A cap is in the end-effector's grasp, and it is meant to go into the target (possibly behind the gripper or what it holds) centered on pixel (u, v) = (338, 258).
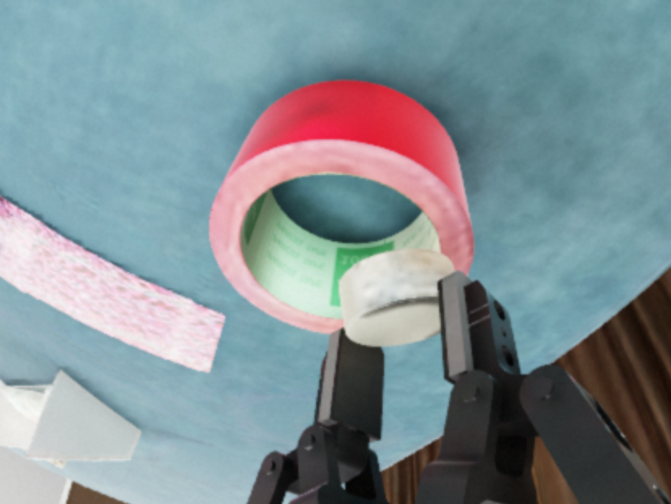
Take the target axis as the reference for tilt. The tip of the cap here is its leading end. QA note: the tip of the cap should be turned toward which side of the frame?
Right

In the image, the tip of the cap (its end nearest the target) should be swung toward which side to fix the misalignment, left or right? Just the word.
right
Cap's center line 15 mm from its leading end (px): [404, 316]
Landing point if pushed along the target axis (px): [396, 257]

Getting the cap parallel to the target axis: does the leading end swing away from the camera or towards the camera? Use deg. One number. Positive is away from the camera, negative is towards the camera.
+14

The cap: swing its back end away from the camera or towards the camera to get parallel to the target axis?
Towards
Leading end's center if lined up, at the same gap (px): [335, 278]
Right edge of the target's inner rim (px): [440, 265]
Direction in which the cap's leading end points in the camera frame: [-0.20, -0.76, 0.62]
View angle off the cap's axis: 63°
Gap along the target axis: 10.1 mm
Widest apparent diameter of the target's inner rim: 203 px
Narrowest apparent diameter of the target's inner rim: 144 px
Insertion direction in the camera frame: [-0.03, -0.58, 0.81]
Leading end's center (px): [396, 278]
